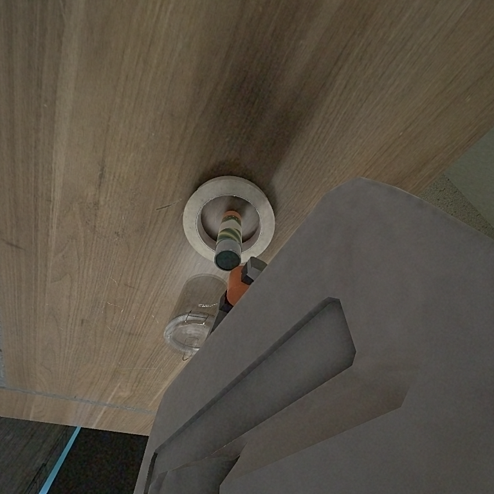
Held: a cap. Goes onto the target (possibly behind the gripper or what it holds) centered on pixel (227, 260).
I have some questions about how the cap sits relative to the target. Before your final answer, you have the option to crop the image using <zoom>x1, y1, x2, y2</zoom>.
<zoom>180, 210, 290, 320</zoom>
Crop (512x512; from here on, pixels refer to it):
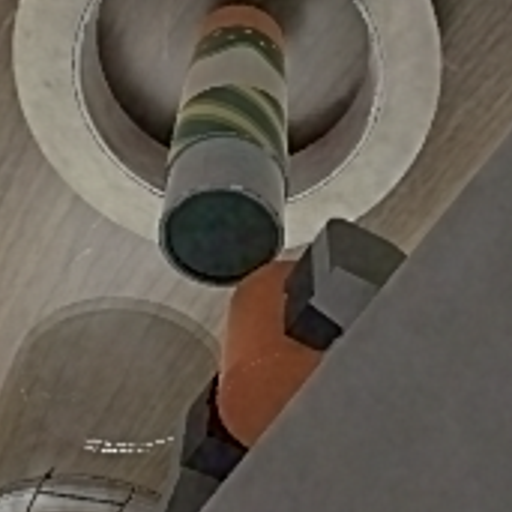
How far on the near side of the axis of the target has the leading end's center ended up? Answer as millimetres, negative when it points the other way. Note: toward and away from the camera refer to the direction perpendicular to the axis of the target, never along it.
-12.6
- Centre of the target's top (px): (221, 238)
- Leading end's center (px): (296, 315)
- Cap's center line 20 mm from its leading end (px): (295, 389)
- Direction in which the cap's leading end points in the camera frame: [0.00, -0.48, 0.88]
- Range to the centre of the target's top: 16.2 cm
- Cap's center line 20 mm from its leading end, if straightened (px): (299, 391)
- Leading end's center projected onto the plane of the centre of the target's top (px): (296, 291)
